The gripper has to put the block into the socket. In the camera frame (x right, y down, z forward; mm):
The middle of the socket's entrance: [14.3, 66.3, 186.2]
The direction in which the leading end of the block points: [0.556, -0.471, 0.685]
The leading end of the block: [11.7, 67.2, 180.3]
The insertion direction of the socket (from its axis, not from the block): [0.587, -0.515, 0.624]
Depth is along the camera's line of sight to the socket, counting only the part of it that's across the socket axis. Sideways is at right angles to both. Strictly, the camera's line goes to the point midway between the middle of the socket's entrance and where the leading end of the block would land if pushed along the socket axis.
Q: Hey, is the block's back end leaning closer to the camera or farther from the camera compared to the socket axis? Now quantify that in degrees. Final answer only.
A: closer, 5 degrees
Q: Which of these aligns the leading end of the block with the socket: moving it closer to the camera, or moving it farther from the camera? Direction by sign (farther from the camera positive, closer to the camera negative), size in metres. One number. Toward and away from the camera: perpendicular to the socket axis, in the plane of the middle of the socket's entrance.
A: 0.0031
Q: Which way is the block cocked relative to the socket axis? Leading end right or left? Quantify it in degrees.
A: left, 1 degree
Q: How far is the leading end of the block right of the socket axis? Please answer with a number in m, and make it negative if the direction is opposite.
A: 0.0000
